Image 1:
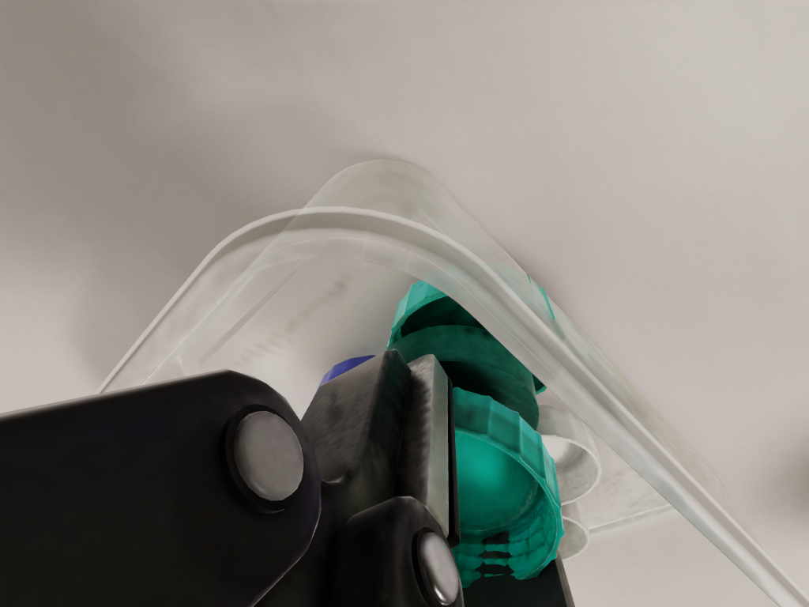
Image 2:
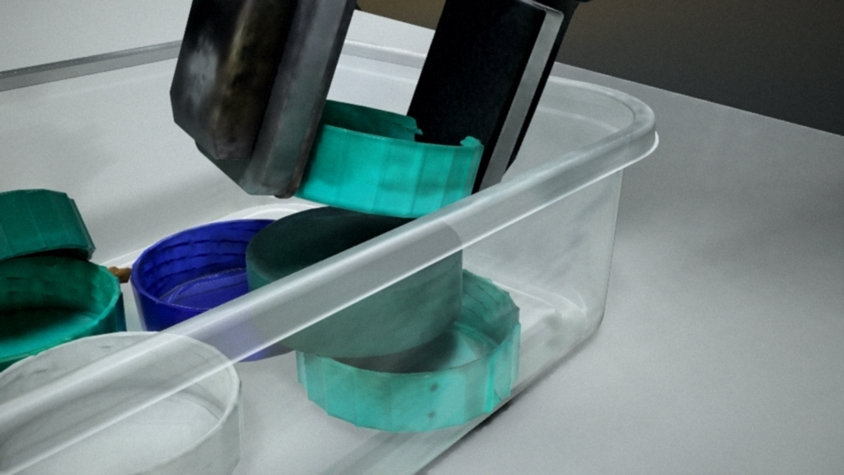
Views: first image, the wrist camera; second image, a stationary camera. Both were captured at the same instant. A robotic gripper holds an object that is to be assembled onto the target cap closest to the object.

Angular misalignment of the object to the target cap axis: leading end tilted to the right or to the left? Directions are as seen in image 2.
left
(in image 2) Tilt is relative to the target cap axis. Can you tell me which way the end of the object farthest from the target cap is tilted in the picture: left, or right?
Right
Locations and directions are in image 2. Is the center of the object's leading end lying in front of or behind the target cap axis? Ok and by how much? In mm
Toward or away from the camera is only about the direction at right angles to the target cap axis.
0 mm
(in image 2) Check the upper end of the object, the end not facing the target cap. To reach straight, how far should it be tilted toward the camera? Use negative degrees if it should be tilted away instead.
10.4°
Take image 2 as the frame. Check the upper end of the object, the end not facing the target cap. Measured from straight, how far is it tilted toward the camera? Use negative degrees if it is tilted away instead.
-10.4°
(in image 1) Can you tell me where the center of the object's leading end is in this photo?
(453, 465)
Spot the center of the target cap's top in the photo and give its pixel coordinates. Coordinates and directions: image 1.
(452, 420)
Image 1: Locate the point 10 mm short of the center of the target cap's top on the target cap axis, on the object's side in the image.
(453, 461)
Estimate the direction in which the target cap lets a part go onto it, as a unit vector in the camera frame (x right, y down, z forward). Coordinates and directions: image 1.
[0.09, -0.60, 0.79]
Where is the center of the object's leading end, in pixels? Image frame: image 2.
(350, 187)
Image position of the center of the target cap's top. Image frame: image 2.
(354, 244)
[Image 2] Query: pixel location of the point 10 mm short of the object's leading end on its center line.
(361, 129)
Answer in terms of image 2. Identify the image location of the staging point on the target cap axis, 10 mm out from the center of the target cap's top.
(353, 191)
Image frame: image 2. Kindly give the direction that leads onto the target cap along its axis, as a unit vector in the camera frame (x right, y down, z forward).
[0.00, 0.91, 0.41]
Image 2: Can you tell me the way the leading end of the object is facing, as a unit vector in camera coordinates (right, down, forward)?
[-0.20, 0.95, 0.22]
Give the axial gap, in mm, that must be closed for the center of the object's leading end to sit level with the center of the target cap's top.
11 mm
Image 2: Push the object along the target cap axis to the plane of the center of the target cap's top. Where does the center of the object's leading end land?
(352, 244)
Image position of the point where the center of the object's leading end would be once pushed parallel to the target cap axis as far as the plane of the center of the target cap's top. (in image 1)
(452, 422)
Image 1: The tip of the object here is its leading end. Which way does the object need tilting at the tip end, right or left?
Left
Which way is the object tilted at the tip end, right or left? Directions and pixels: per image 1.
Right
